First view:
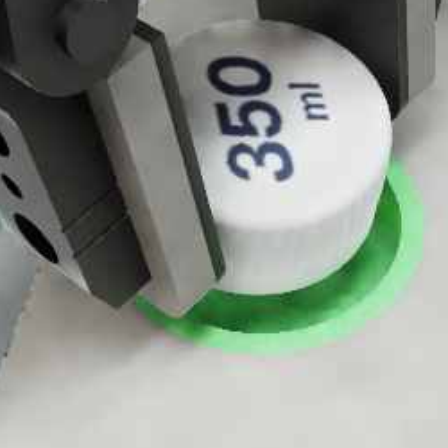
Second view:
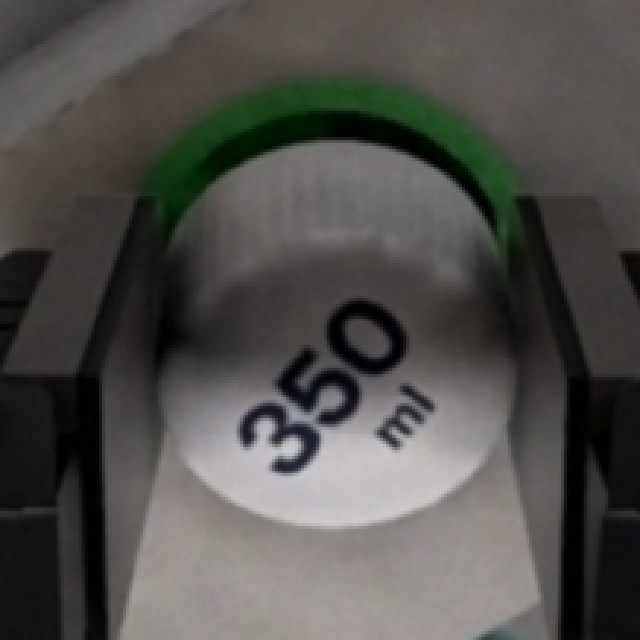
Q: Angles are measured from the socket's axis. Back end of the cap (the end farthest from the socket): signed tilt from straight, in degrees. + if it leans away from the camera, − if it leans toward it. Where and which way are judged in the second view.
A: 11°
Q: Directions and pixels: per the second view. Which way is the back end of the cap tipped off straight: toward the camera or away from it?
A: The back end is tipped away from the camera.
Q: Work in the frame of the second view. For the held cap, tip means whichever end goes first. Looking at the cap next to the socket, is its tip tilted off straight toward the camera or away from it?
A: Its tip is tilted off toward the camera.
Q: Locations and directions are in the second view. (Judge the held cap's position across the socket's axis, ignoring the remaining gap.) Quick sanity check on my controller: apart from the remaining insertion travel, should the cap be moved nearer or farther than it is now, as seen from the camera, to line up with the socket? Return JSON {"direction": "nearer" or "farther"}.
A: {"direction": "farther"}
